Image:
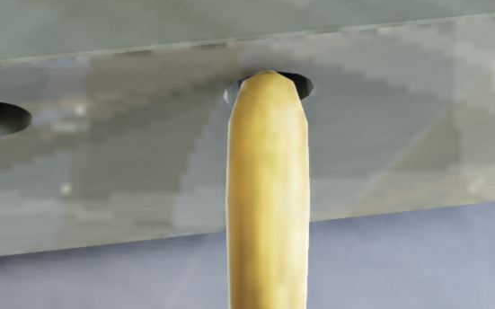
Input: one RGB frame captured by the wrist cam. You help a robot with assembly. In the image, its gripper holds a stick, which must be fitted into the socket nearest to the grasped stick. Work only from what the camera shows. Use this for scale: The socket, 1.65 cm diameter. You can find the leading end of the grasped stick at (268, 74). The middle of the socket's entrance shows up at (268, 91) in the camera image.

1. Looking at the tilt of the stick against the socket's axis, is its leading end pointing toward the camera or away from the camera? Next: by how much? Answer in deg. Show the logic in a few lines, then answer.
If it were straight, the stick would be seen about 65° from end-on
It's seen about 65° from end-on
Its rear end leans 65 - 65 = 0°
Answer: 0°

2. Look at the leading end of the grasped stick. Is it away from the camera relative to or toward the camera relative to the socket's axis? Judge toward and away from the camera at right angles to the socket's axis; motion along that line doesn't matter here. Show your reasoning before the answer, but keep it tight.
Leading end at (268, 74), socket at (268, 91)
Gap along the axis ≈ 1.2 mm
Pushed straight in, it lands at (267, 67)
Its miss has a component of 23.8 px toward the camera
Scale that way ≈ 2.34 px/mm
Offset = 23.8 / 2.34 = 10.2 mm
Answer: toward

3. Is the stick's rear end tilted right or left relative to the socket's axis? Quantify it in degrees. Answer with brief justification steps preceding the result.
Leading end at (268, 74)
30 mm back along its center line: (267, 250)
If it were straight, that would be at (289, 249)
The difference has a component of 21.3 px left
At about 6.49 px/mm, that's 21.3 / 6.49 = 3.3 mm
Its rear end leans asin(3.3 / 30) = 6° that way, so its leading end points right
Answer: 6° left
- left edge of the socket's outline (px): (222, 97)
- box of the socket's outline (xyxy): [222, 71, 313, 110]
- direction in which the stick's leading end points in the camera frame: [-0.01, -0.86, 0.50]
